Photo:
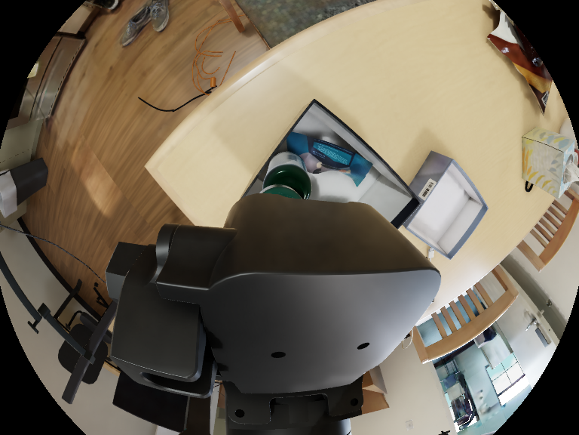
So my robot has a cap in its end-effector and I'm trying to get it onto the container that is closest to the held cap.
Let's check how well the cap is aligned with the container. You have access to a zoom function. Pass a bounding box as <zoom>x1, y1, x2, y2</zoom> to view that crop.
<zoom>230, 140, 330, 240</zoom>
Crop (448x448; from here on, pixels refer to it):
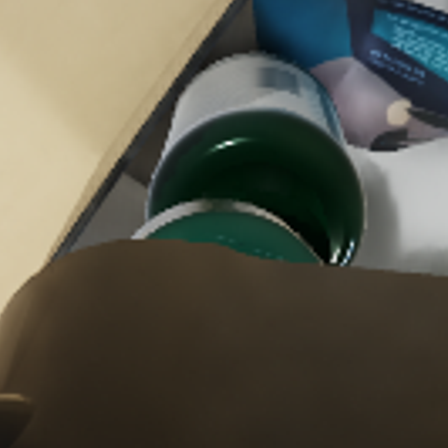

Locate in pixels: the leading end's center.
[214, 305]

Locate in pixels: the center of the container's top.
[256, 262]

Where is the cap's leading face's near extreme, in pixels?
[215, 198]

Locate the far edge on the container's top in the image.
[253, 331]

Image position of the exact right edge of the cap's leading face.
[320, 307]

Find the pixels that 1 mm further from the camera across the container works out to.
4.5

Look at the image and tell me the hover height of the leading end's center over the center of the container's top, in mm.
20 mm

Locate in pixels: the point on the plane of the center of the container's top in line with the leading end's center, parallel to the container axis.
[218, 262]

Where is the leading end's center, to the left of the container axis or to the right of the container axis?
left

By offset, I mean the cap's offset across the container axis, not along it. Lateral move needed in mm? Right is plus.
8 mm

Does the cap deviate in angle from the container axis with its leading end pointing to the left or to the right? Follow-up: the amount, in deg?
left, 6°

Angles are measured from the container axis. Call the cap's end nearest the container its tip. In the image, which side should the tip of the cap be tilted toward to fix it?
Right

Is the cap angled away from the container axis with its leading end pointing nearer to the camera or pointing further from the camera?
further
